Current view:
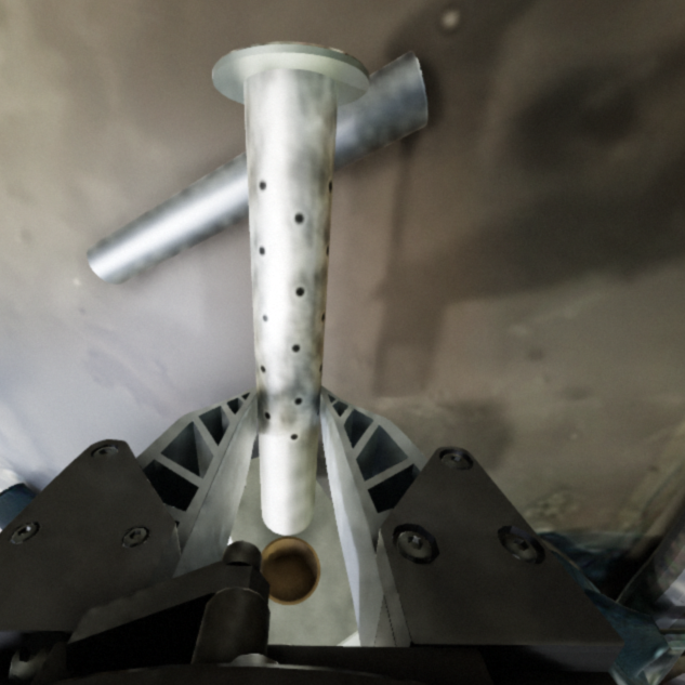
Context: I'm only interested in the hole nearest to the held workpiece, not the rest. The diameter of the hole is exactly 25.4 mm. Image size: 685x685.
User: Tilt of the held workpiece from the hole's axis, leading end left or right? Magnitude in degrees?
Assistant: Right, 1°
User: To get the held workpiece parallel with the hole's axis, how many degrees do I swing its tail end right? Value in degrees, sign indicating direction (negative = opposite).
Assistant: 1
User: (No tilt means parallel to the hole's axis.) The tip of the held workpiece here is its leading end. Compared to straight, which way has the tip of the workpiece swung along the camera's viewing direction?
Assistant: Toward the camera
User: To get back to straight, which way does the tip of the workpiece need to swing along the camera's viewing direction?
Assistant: Away from the camera
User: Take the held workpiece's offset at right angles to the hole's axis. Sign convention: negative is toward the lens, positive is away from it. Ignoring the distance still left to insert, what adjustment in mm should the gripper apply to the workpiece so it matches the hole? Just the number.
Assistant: -12
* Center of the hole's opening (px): (288, 567)
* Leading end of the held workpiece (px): (288, 510)
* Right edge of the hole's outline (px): (317, 568)
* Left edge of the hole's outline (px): (259, 566)
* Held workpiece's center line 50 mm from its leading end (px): (288, 418)
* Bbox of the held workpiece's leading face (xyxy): [262, 489, 313, 535]
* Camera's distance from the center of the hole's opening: 16.4 cm
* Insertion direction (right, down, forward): [-0.04, 0.90, 0.44]
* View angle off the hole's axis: 29°
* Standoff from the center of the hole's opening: 21 mm
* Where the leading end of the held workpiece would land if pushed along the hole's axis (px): (286, 540)
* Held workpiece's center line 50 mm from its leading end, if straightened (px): (291, 420)
